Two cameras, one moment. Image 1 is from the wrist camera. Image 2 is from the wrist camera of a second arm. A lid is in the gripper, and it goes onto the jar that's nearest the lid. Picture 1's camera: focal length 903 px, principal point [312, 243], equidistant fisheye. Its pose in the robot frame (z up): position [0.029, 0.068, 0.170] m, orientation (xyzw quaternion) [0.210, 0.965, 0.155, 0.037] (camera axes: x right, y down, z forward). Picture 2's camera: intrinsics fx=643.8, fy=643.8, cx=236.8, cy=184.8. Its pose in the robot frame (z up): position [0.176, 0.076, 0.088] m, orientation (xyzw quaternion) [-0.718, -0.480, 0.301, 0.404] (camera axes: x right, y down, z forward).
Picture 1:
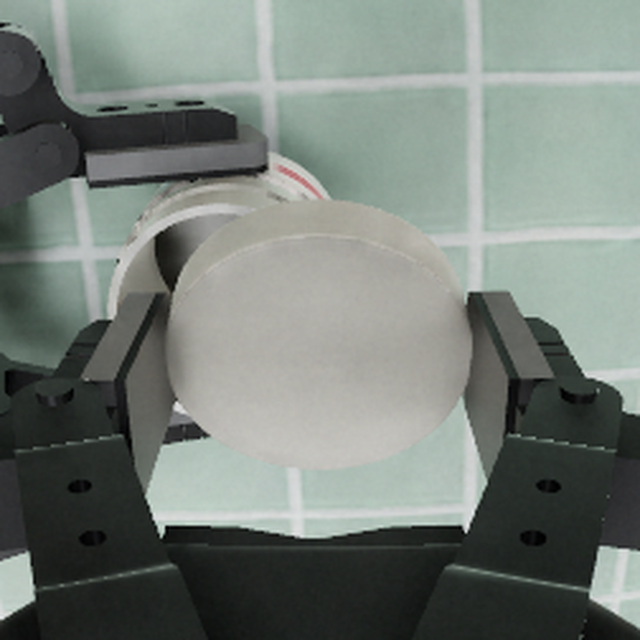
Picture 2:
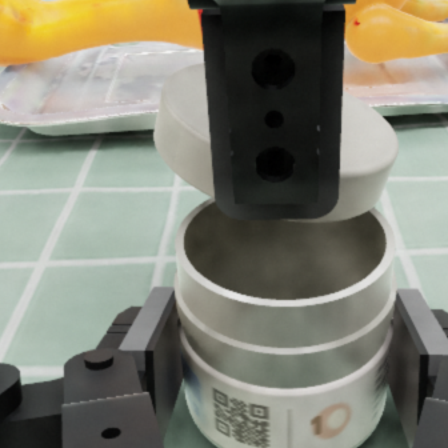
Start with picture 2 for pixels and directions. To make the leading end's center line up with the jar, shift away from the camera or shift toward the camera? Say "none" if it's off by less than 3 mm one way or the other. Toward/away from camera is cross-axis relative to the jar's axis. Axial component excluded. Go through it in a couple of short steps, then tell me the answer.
Picture 2: leading end at [269, 154], jar at [283, 234]
Picture 1: leading end at [318, 325], jar at [224, 319]
Let g be the gap along the axis, d the offset away from picture 2's camera, and s the offset to the right in picture 2
s ≈ -2.8 mm
In picture 2 it looks 18.3 mm out along the axis: 0.83 g + 0.56 d + 0.01 s = 18.3
In picture 1 it looks 16.6 mm across the axis (right is positive): 0.96 d + 0.27 s = 16.6
Solving: g = 9.9 mm, d = 18.1 mm
Answer: toward
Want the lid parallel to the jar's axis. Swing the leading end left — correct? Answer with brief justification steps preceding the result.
Leading end at [269, 154]
10 mm back along its center line: [280, 115]
If it were straight, that would be at [268, 113]
The difference has a component of 12.1 px right
At about 4.56 px/mm, that's 12.1 / 4.56 = 2.7 mm
Its tail end leans asin(2.7 / 10) = 16° that way, so its leading end points left
Answer: no
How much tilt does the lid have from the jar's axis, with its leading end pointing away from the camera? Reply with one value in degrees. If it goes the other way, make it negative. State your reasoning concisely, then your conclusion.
If it were straight, the lid would be seen about 63° from end-on
It's seen about 63° from end-on
Its tail end leans 63 - 63 = 0°
Answer: 0
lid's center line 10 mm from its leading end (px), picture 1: [318, 361]
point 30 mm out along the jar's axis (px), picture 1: [207, 391]
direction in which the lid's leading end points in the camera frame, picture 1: [0.01, -0.55, 0.83]
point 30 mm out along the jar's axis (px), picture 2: [282, 101]
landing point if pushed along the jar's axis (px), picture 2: [270, 191]
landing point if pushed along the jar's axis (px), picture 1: [318, 304]
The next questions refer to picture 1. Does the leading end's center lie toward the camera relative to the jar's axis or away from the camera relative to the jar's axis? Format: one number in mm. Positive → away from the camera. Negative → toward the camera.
-5.5
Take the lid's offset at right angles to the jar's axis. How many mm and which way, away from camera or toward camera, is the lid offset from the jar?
5.5 mm toward the camera.
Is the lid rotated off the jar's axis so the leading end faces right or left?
left
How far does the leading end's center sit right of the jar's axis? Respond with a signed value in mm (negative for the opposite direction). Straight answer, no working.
17.5
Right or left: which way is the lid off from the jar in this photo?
It's off to the right.
